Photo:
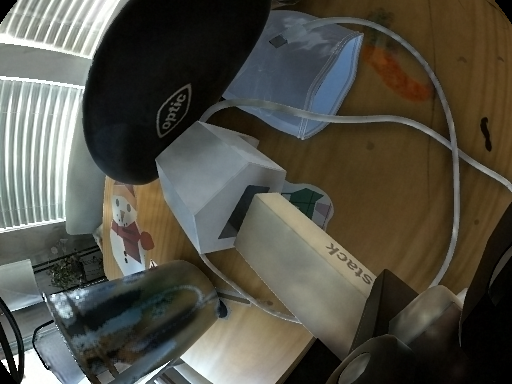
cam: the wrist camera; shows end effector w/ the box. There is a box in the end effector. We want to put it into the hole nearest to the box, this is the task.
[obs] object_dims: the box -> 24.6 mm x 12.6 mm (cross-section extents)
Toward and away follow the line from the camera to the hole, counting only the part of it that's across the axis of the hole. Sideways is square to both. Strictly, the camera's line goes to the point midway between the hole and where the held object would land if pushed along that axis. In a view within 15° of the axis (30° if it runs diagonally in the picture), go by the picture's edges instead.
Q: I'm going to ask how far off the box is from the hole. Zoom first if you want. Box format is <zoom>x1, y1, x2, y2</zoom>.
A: <zoom>200, 110, 450, 360</zoom>
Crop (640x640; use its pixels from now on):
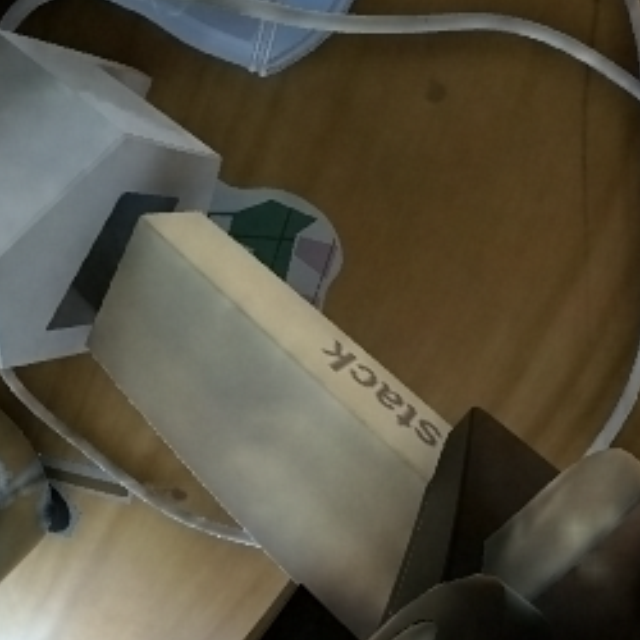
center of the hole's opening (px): [112, 265]
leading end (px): [140, 279]
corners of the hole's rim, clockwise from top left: [122, 191], [181, 197], [105, 321], [44, 331]
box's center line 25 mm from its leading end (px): [254, 395]
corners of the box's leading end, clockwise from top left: [139, 212], [200, 209], [140, 330], [82, 344]
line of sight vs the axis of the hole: 61°
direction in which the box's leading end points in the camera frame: [-0.60, -0.54, 0.59]
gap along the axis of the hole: 4.9 mm
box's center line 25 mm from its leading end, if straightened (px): [258, 396]
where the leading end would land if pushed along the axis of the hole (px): [120, 258]
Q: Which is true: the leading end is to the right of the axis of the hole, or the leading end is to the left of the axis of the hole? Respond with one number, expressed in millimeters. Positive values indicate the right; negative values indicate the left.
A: 1.5
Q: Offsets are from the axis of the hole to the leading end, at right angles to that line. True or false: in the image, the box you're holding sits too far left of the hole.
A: False
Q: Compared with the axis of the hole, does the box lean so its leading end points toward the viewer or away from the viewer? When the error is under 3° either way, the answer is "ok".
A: away
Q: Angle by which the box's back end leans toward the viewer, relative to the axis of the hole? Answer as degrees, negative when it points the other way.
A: 5
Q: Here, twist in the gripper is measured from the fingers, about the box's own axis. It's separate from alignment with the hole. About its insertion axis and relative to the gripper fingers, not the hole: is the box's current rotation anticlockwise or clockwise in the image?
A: anticlockwise
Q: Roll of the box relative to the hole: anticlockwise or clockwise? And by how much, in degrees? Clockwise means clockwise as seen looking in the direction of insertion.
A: 8° anticlockwise
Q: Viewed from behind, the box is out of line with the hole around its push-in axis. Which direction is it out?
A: Counterclockwise
